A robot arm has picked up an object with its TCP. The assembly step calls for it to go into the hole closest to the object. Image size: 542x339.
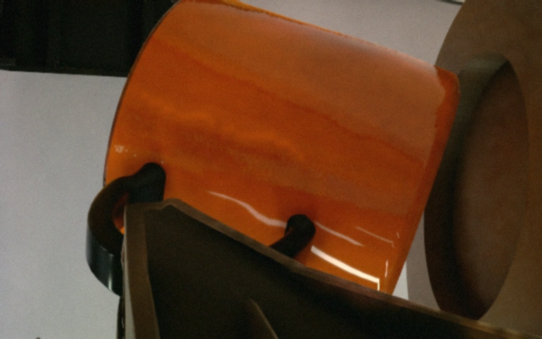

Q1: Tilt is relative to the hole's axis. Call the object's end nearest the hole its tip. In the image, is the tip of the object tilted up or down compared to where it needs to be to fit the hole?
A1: down
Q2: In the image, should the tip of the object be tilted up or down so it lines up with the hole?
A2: up
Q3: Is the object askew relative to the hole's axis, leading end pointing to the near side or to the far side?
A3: Near side
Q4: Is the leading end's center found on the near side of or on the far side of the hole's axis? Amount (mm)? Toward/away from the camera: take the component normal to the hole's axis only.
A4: 2 mm to the near side
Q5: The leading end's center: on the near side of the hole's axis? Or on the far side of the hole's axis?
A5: Near side
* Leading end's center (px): (420, 204)
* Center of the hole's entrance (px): (465, 187)
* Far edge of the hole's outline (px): (425, 184)
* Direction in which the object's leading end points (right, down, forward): [0.92, 0.32, -0.20]
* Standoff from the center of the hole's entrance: 14 mm
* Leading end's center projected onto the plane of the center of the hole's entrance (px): (465, 208)
